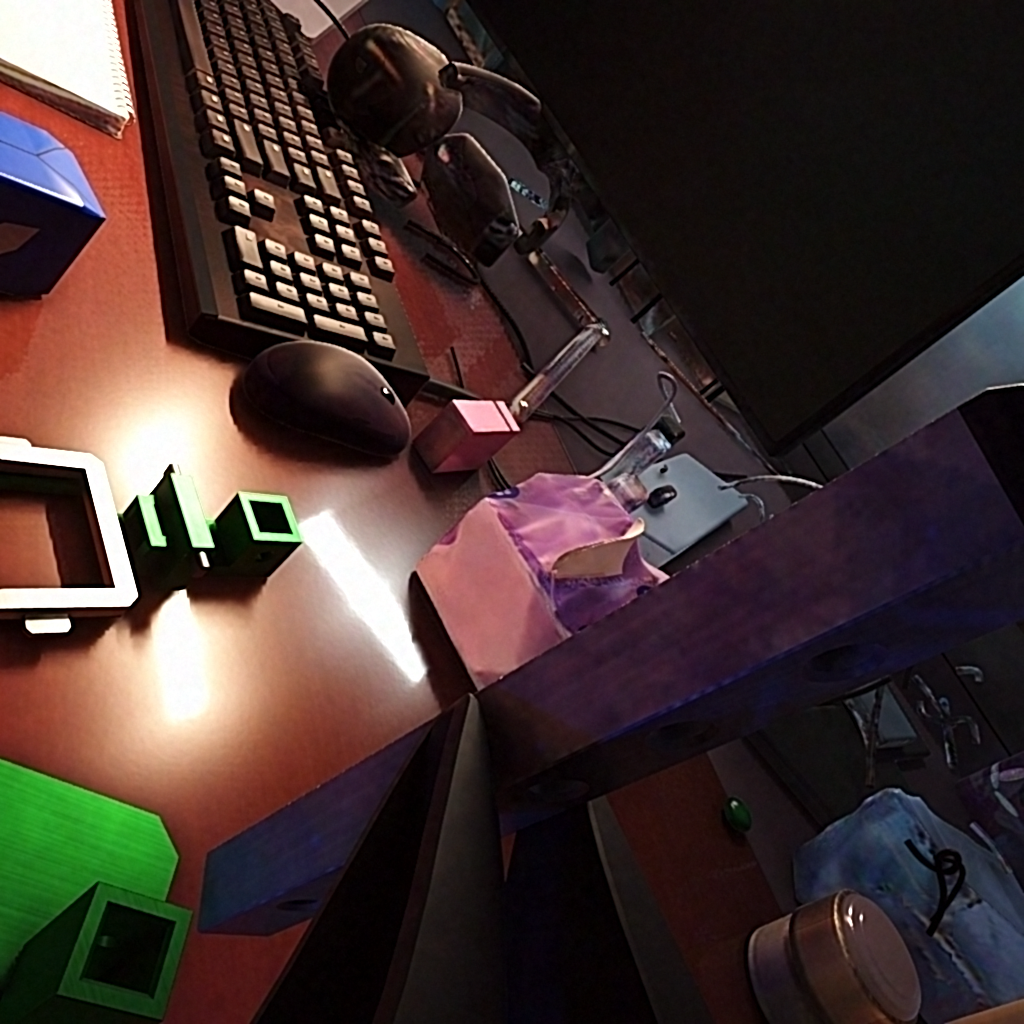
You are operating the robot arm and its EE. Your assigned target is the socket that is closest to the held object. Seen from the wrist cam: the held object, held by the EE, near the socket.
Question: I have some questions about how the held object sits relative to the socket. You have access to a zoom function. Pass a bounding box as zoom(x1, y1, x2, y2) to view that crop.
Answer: zoom(0, 514, 510, 1024)
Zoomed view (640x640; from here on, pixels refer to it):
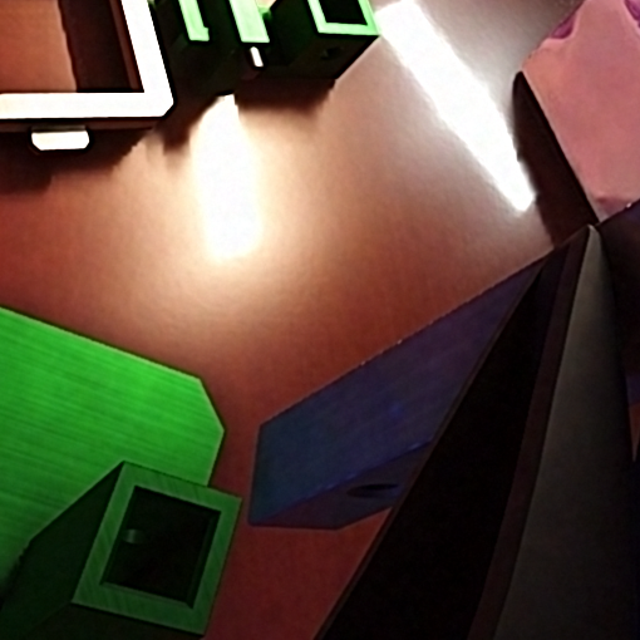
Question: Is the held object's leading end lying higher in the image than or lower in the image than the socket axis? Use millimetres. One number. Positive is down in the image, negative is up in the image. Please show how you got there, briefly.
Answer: Leading end at (290,481), socket at (163,546)
Gap along the axis ≈ 49.3 mm
Pushed straight in, it lands at (150,579)
Its miss has a component of 34.8 px down in the image
Scale that way ≈ 6.36 px/mm
Offset = 34.8 / 6.36 = 5.5 mm
Answer: 5.5
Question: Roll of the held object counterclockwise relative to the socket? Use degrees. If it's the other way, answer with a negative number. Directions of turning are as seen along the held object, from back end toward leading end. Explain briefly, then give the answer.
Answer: Across its leading end, its midline runs from (285,528) to (295,435)
Matched to the socket, that would run from (276,527) to (303,437)
So it's rolled about 12° counterclockwise
Answer: 12
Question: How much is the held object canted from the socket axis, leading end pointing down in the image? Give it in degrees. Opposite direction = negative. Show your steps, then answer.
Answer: Leading end at (290,481)
50 mm back along its center line: (475,387)
If it were straight, that would be at (484,345)
The difference has a component of 42.2 px down in the image
At about 7.38 px/mm, that's 42.2 / 7.38 = 5.7 mm
Its back end leans asin(5.7 / 50) = 7° that way, so its leading end points up in the image
Answer: -7
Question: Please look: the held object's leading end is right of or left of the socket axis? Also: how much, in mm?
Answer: left, 0.3 mm
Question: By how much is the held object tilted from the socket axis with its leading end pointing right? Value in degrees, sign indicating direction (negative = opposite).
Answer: 0
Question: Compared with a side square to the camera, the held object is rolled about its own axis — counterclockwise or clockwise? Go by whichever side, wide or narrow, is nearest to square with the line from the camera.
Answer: clockwise
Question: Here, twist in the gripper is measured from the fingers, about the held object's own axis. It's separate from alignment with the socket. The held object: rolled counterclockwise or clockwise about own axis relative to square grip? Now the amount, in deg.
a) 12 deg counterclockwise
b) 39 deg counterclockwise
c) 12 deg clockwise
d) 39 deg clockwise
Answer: a
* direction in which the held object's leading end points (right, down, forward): [-0.65, 0.50, 0.57]
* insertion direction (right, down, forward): [-0.66, 0.57, 0.49]
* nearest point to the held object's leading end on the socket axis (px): (301,446)
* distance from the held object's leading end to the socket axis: 5.5 mm
